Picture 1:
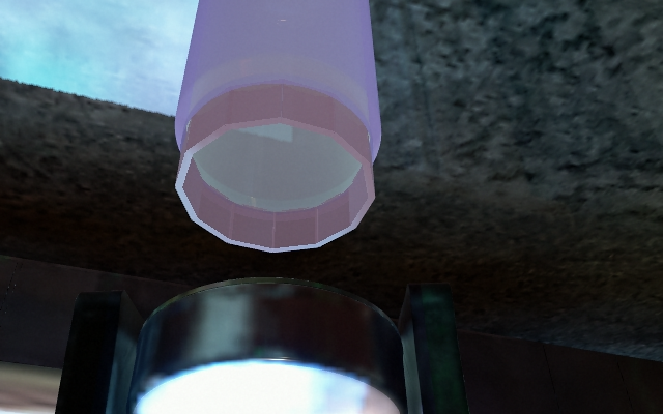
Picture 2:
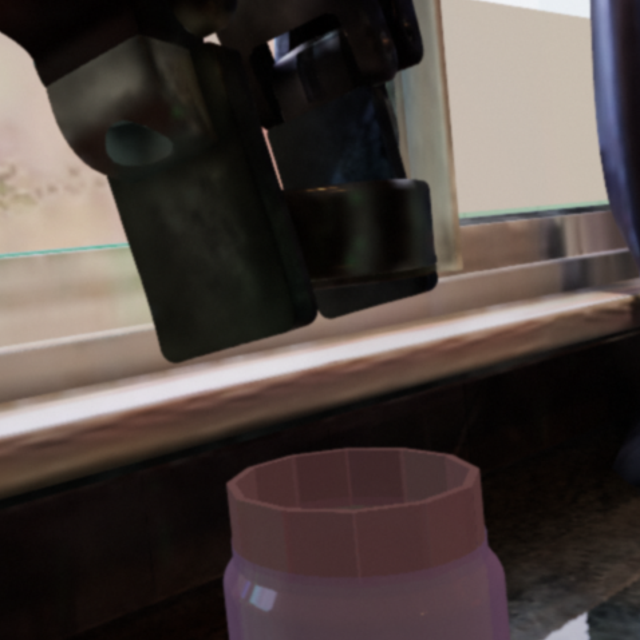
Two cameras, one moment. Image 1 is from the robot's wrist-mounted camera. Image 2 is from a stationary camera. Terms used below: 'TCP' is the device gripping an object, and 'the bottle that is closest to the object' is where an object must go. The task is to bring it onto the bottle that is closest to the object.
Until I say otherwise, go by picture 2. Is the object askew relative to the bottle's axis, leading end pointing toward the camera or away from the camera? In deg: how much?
Away, 0.2 degrees
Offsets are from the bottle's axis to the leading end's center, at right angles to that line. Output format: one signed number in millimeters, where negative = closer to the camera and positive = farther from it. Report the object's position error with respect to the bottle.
3
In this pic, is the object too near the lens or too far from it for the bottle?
Too far
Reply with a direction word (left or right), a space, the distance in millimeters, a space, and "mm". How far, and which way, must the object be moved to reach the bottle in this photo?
right 6 mm
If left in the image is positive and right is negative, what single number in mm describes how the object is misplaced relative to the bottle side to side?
+6 mm
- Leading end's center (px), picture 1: (272, 350)
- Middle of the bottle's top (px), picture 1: (276, 192)
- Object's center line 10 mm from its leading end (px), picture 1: (269, 405)
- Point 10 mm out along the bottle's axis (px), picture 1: (274, 232)
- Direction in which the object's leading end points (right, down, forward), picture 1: [-0.02, -0.75, 0.66]
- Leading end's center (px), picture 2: (290, 286)
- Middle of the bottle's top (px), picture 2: (348, 476)
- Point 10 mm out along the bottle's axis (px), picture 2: (342, 413)
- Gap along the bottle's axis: 31 mm
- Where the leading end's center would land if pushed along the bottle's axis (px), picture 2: (308, 473)
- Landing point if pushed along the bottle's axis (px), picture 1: (278, 215)
